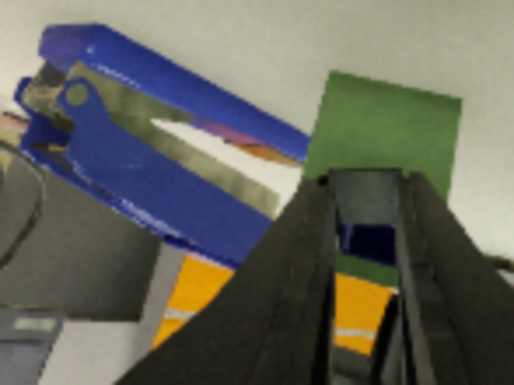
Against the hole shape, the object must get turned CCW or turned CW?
CW
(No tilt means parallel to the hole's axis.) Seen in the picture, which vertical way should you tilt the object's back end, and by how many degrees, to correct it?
Down, 9.0°
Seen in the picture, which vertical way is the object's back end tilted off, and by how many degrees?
Up, 9.0°
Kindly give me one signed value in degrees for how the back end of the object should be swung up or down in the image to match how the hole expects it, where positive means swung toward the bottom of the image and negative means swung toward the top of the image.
+9.0°
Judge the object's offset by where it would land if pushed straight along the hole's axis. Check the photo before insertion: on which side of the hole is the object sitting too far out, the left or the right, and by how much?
The left, 3 mm
